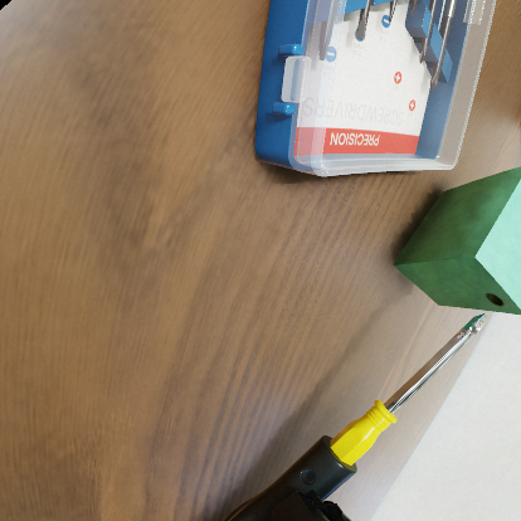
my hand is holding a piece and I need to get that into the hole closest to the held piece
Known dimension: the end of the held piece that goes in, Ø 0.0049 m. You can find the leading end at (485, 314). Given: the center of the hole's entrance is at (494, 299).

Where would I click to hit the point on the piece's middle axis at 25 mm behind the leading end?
(435, 364)
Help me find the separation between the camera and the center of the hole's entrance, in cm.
12.9 cm
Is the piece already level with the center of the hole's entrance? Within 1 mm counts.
No
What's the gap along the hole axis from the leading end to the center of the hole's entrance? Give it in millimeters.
6.8 mm
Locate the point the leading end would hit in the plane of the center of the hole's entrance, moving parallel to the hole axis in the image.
(494, 299)
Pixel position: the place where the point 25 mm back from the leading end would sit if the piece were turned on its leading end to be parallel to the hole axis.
(449, 374)
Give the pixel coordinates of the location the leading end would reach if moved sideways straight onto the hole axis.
(486, 315)
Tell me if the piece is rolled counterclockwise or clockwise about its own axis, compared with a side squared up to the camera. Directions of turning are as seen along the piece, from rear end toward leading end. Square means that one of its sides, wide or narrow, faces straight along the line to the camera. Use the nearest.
Clockwise
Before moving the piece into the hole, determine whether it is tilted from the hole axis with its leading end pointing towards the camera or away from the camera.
Towards
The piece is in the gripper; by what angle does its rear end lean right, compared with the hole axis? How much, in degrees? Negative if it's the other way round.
-13.9
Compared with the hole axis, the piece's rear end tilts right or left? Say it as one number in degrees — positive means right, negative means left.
-13.9
